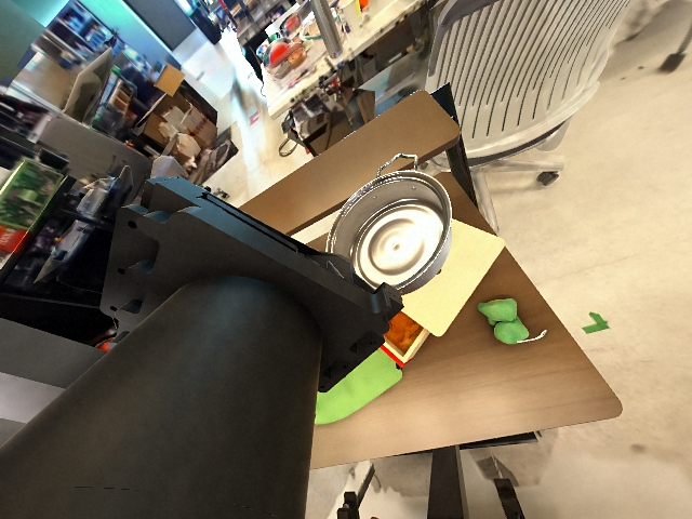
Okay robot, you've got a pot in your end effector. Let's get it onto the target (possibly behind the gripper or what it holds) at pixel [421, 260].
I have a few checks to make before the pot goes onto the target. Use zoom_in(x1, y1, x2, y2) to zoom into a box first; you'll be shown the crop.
zoom_in(220, 130, 570, 480)
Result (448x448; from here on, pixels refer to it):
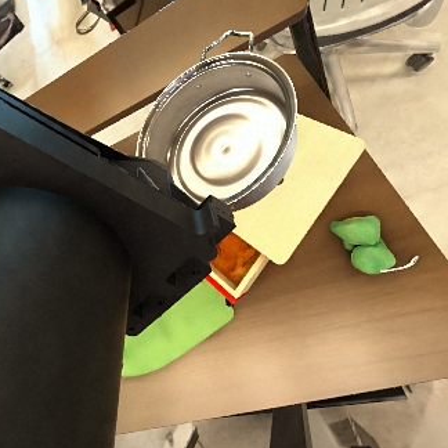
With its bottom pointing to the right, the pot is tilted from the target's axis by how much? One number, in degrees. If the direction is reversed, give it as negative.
12
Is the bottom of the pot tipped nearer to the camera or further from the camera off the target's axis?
Nearer
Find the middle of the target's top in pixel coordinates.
(258, 167)
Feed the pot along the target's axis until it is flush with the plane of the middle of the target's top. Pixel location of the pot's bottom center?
(249, 195)
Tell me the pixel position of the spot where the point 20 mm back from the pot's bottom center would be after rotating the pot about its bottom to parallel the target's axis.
(217, 136)
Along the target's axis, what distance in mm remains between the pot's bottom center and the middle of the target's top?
Unclear at this size: roughly 119 to 151 mm. A closer look would settle it.
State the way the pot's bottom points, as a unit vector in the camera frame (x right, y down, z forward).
[0.61, 0.37, 0.71]
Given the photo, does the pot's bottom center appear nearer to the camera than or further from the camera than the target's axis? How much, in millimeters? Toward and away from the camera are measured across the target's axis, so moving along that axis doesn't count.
27.1 mm nearer
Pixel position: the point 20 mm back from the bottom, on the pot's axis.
(209, 134)
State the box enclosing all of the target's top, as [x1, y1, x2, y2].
[172, 90, 370, 267]
